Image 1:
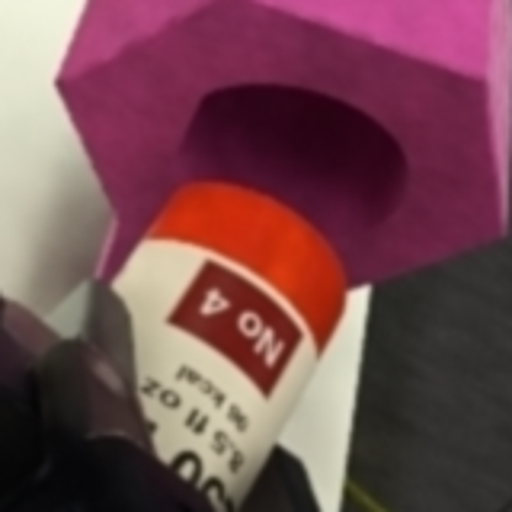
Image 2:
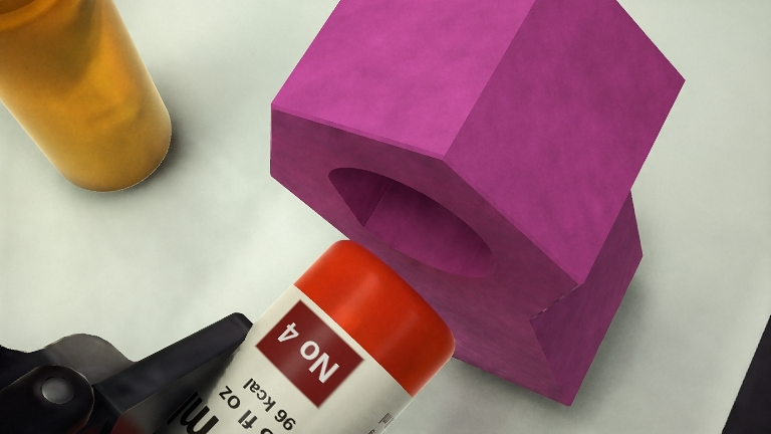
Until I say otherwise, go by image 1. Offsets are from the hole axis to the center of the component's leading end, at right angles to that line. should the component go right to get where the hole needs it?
yes

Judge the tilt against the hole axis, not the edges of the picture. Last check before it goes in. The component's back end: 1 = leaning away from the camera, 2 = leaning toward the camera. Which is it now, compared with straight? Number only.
2

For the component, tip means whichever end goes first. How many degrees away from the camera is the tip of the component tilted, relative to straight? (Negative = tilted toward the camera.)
2°

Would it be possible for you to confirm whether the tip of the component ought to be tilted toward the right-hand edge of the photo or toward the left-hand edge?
It ought to be tilted toward the left-hand edge.

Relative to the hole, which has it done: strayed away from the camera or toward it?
away

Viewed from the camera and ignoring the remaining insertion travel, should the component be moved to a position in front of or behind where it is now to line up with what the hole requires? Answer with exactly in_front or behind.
in_front

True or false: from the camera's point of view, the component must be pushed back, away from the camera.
False
